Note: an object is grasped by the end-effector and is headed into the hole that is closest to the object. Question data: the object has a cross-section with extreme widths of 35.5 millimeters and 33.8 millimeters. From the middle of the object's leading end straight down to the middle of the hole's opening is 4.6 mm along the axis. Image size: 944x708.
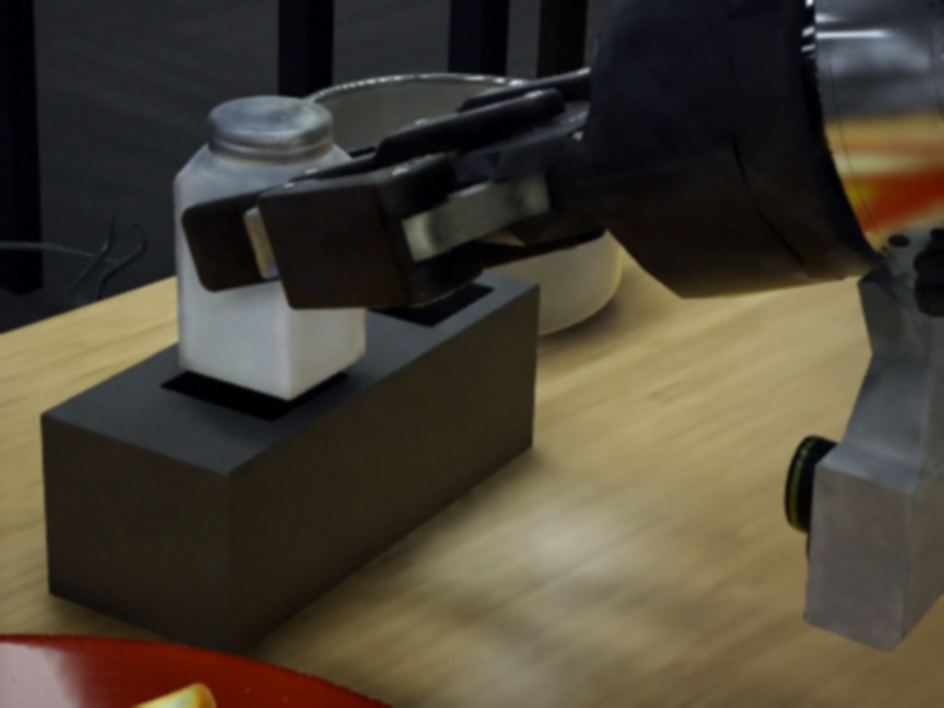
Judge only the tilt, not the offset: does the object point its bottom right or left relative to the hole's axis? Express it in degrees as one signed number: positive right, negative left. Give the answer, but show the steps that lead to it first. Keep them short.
Bottom at (272, 362)
50 mm back along its center line: (270, 178)
If it were straight, that would be at (272, 178)
The difference has a component of 1.2 px left
At about 4.05 px/mm, that's 1.2 / 4.05 = 0.3 mm
Its rear end leans asin(0.3 / 50) = 0° that way
Answer: 0
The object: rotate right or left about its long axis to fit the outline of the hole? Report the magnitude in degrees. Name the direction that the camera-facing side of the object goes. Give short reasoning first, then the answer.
Across its bottom, its midline runs from (217, 346) to (329, 378)
Matched to the hole, that would run from (217, 346) to (329, 378)
So it's rolled about 0°
Answer: 0 degrees
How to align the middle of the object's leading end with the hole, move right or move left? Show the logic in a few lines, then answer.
Bottom at (272, 362), hole at (255, 380)
Gap along the axis ≈ 4.6 mm
Pushed straight in, it lands at (272, 378)
Its miss has a component of 17.3 px right
Scale that way ≈ 3.9 px/mm
Offset = 17.3 / 3.9 = 4.4 mm
Answer: Left
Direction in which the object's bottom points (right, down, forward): [-0.03, 0.91, 0.41]
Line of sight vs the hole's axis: 65 degrees
